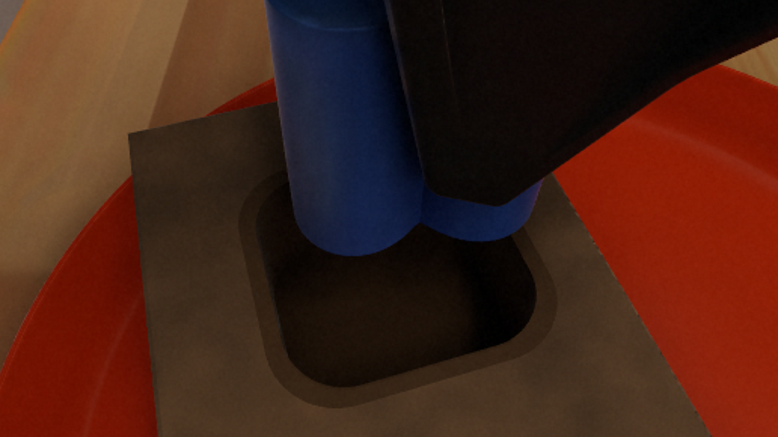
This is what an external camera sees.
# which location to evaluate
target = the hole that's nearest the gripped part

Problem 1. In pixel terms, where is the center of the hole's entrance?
(390, 253)
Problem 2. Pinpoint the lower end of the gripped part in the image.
(404, 153)
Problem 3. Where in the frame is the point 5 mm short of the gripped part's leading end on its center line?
(405, 131)
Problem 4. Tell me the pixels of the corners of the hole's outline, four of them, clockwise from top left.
(246, 190), (461, 139), (558, 327), (295, 404)
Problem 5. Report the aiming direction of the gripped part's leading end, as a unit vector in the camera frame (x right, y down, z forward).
[-0.01, 0.61, 0.79]
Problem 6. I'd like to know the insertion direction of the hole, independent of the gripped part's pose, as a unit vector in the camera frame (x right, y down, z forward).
[0.02, 0.62, 0.79]
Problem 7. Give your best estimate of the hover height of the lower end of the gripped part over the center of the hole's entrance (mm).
5
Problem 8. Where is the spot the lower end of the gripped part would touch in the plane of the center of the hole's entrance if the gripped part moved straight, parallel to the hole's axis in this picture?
(403, 175)
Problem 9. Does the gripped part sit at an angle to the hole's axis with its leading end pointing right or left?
left
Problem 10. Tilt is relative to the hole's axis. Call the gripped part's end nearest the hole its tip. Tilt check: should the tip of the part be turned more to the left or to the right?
right
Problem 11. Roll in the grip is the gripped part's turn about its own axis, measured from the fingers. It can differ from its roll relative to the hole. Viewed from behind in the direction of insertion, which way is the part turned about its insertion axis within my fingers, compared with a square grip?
Clockwise
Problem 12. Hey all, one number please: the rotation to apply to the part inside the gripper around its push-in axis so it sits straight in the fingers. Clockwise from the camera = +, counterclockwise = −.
-6°
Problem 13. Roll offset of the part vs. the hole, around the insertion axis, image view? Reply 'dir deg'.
cw 9
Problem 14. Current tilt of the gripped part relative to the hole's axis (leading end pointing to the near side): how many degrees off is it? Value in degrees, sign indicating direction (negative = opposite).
0
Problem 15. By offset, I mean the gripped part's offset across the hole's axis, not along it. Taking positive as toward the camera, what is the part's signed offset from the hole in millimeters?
-15 mm
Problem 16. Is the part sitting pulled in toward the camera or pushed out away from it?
Pushed out away from the camera, 15 mm.
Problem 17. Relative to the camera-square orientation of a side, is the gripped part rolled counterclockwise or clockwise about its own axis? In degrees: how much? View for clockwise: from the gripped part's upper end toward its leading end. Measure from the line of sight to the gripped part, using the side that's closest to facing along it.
12° counterclockwise
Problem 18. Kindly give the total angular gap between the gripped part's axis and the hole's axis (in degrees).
2
